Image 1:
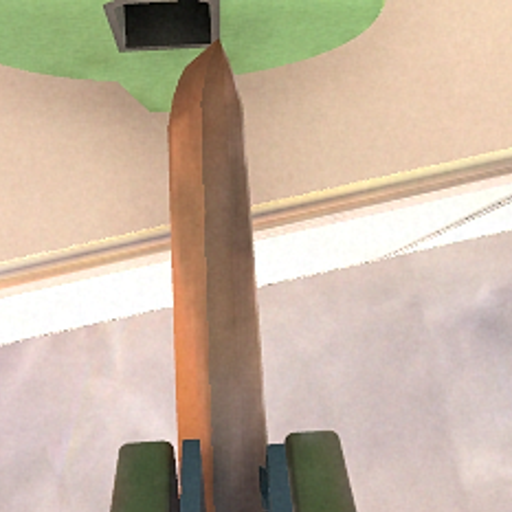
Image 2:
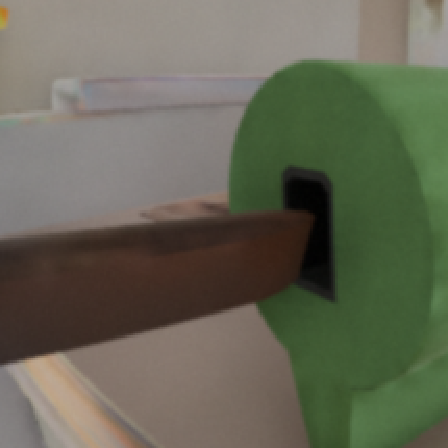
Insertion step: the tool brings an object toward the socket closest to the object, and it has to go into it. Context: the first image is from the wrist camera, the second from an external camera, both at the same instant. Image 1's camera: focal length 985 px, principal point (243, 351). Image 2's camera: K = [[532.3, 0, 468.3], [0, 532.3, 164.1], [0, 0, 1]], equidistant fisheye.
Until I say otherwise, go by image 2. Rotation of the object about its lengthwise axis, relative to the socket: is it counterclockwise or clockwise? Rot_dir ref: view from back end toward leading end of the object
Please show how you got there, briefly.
Across its leading end, its midline runs from (298, 278) to (316, 210)
Matched to the socket, that would run from (307, 285) to (306, 204)
So it's rolled about 23° clockwise
So: clockwise

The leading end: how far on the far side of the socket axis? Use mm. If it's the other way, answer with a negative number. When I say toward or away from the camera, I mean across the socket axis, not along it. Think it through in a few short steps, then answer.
Image 2: leading end at (306, 245), socket at (307, 232)
Image 1: leading end at (201, 52), socket at (165, 25)
Let g be the gap along the axis, d the offset away from image 2's camera, and s the offset downward in image 2
s ≈ 1.9 mm
In image 2 it looks 0.5 mm out along the axis: 0.82 g + 0.57 d - 0.01 s = 0.5
In image 1 it looks 4.1 mm across the axis (right is positive): -0.93 d + 0.38 s = 4.1
Solving: g = 3.2 mm, d = -3.6 mm
So: -3.6

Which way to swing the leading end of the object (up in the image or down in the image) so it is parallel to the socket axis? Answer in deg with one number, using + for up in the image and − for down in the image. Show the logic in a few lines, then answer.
Leading end at (306, 245)
30 mm back along its center line: (104, 283)
If it were straight, that would be at (106, 293)
The difference has a component of 10.5 px up in the image
At about 8.84 px/mm, that's 10.5 / 8.84 = 1.2 mm
Its back end leans asin(1.2 / 30) = 2° that way, so its leading end points down in the image
So: +2
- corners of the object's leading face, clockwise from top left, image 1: (178, 67), (215, 34), (227, 35), (189, 68)
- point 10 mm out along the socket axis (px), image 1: (170, 110)
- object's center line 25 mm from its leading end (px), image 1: (213, 261)
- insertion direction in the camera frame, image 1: [-0.06, -1.00, -0.02]
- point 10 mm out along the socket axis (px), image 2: (252, 244)
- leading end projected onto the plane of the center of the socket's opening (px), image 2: (324, 241)
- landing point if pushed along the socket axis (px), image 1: (200, 25)

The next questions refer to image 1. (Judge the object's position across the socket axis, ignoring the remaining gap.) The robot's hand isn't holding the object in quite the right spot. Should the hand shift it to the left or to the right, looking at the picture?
It should shift it to the left.
